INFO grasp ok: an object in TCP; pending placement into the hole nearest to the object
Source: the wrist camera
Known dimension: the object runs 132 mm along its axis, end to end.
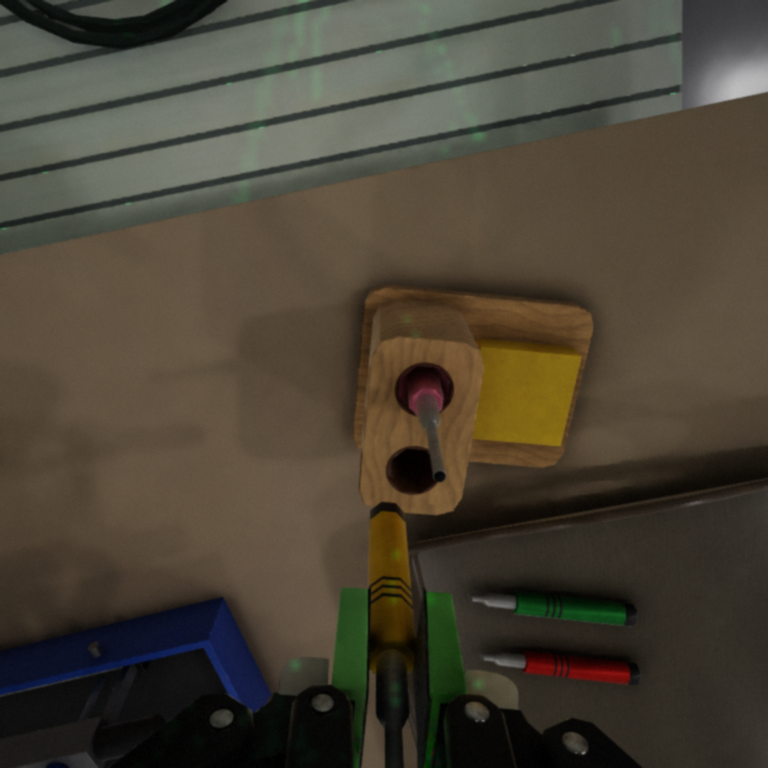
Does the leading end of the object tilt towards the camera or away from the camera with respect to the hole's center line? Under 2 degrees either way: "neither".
away
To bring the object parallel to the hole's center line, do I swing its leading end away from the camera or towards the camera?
towards
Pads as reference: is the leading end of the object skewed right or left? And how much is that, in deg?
1 degree left
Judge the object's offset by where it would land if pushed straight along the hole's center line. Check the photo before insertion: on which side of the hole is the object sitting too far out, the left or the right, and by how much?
The left, 11.9 mm
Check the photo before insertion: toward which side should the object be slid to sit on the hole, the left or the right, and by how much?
The right, 11.9 mm
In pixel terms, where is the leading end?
(386, 516)
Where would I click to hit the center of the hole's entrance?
(413, 470)
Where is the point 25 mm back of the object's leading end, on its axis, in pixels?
(388, 553)
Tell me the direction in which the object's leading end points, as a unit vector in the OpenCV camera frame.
[-0.01, -0.29, 0.96]
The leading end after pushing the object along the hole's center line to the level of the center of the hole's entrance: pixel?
(386, 471)
